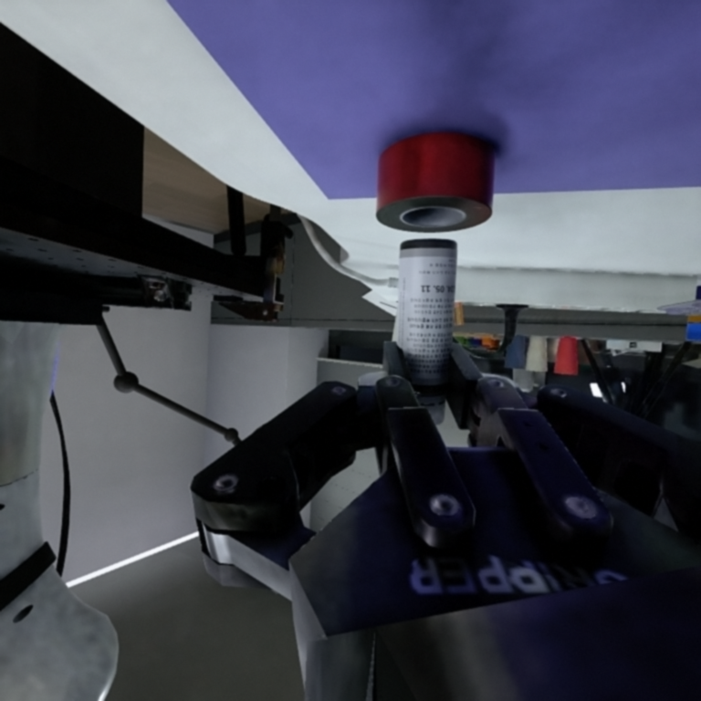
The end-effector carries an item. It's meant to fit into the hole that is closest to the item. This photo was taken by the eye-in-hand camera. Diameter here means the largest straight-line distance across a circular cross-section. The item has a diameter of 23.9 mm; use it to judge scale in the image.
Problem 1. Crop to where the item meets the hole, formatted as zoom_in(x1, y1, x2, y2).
zoom_in(260, 80, 580, 400)
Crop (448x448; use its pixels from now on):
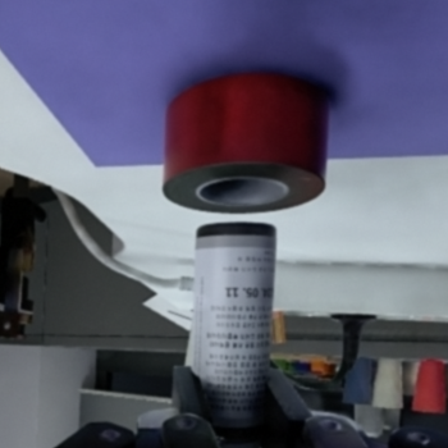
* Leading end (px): [236, 225]
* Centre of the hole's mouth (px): [241, 192]
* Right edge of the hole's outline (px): [284, 192]
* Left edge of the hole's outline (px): [200, 193]
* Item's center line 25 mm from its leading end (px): [232, 310]
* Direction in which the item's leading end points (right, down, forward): [0.01, -0.98, -0.18]
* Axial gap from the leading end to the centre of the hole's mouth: 14.7 mm
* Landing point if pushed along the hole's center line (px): [239, 175]
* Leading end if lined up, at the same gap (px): [238, 238]
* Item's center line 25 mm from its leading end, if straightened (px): [231, 309]

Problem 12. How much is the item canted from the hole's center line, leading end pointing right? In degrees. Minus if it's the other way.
-1

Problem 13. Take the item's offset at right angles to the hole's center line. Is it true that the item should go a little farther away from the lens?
Yes

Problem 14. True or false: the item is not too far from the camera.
True

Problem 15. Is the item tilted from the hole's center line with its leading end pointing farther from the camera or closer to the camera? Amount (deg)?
8° closer

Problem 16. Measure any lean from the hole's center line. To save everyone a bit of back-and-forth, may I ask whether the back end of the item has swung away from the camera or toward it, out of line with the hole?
Away
